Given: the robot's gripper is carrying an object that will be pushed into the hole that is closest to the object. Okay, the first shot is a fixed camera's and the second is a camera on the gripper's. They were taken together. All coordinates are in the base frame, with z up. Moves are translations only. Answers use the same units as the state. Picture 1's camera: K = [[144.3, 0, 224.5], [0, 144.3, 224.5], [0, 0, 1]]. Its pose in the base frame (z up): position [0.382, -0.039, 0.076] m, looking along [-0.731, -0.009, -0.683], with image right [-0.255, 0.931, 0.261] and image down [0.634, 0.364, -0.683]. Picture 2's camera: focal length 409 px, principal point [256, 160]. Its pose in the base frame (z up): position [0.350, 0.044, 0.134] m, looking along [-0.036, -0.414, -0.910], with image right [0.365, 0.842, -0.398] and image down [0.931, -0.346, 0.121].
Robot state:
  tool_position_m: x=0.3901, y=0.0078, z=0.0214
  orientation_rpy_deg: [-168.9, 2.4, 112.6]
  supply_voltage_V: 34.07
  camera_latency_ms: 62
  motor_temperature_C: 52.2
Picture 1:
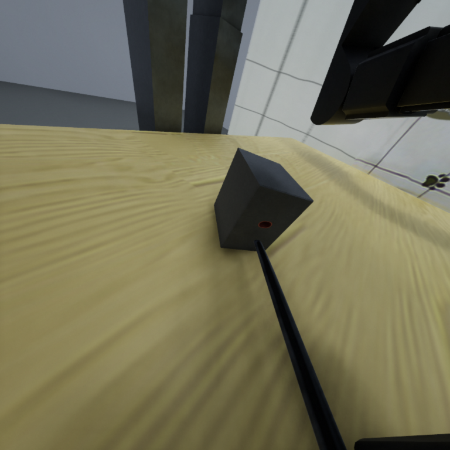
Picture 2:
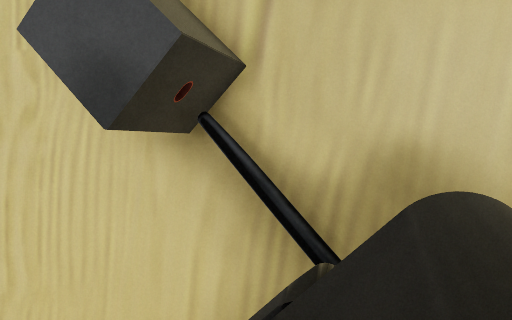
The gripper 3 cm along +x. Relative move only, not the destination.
x=0.0300, y=0.0000, z=0.0000
